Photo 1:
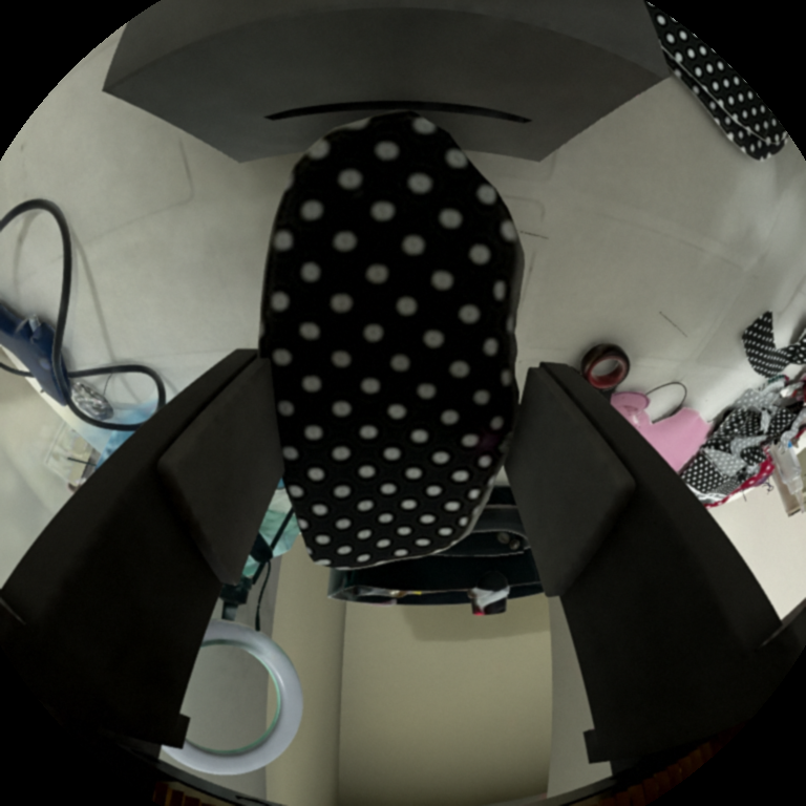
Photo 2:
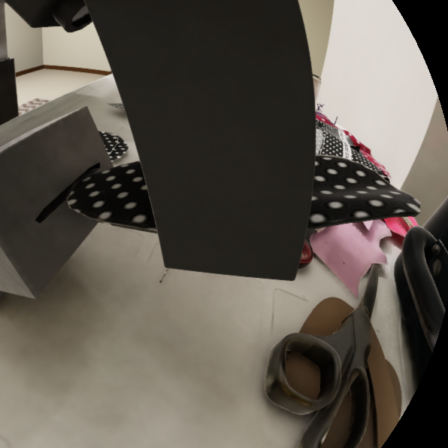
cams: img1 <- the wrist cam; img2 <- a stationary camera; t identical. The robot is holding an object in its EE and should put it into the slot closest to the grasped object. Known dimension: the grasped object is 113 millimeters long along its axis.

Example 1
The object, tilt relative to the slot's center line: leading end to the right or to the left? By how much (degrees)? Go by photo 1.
0 degrees
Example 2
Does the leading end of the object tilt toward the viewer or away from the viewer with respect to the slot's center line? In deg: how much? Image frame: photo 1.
7 degrees toward
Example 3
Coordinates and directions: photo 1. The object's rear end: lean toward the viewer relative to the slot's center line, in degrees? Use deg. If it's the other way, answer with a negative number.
-7
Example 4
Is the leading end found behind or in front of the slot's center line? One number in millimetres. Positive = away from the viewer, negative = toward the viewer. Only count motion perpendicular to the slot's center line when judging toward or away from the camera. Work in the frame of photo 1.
0.0
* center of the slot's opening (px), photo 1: x=398, y=105
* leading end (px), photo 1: x=397, y=110
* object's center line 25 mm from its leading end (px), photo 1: x=393, y=245
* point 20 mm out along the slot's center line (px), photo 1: x=395, y=208
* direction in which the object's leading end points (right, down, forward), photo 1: [0.03, -0.88, -0.48]
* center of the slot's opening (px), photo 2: x=72, y=187
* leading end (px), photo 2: x=75, y=187
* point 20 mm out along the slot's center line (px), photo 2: x=116, y=179
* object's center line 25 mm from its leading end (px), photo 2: x=134, y=184
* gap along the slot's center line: 1.3 mm
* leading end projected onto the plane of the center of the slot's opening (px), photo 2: x=72, y=187
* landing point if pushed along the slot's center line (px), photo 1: x=397, y=105
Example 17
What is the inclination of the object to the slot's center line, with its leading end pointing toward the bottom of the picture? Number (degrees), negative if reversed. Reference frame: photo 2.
-6
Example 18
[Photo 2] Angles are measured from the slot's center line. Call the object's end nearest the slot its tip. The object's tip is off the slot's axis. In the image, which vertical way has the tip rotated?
Up
